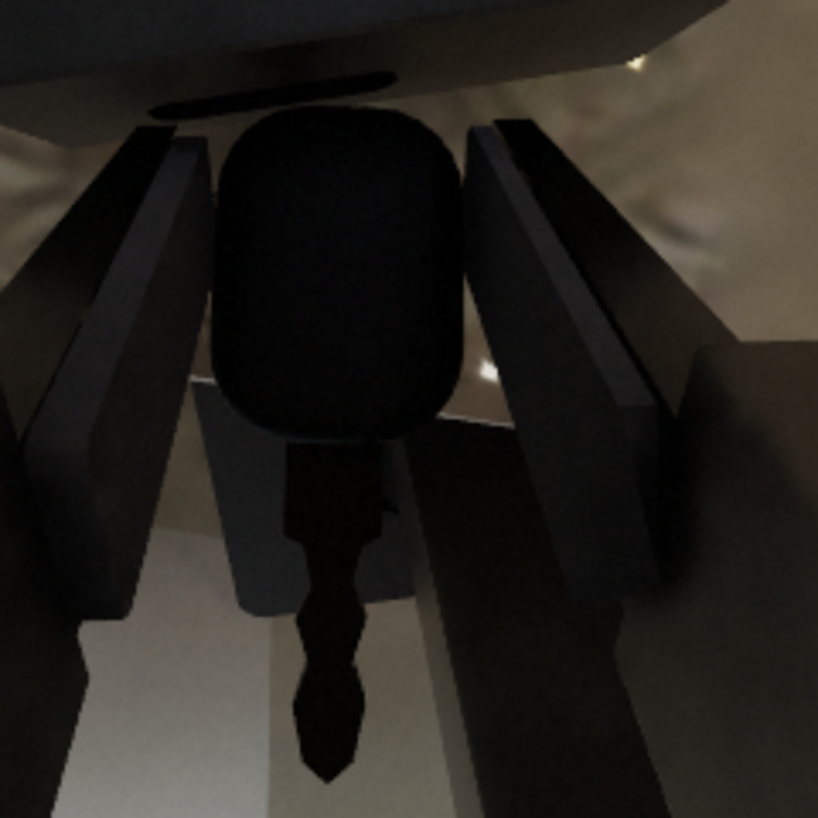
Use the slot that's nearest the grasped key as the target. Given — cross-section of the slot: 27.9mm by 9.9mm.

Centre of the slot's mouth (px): (274, 97)
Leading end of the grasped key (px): (343, 109)
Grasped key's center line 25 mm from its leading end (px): (337, 335)
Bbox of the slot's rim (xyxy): [147, 72, 397, 121]
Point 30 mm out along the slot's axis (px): (316, 364)
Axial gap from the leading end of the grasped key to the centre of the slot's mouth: 2.5 mm
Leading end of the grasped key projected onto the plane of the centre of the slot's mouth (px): (339, 87)
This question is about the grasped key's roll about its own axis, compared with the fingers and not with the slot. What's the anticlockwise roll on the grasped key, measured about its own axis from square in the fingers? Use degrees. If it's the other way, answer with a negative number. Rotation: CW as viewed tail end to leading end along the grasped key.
1
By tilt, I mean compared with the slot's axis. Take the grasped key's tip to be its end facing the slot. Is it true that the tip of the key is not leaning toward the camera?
Yes
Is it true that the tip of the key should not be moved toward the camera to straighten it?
No
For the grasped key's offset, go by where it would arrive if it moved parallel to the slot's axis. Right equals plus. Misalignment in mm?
7.3 mm
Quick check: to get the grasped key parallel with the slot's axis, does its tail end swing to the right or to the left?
Right
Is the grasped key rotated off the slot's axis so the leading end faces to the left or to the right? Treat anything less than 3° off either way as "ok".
Right
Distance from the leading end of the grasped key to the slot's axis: 7.3 mm
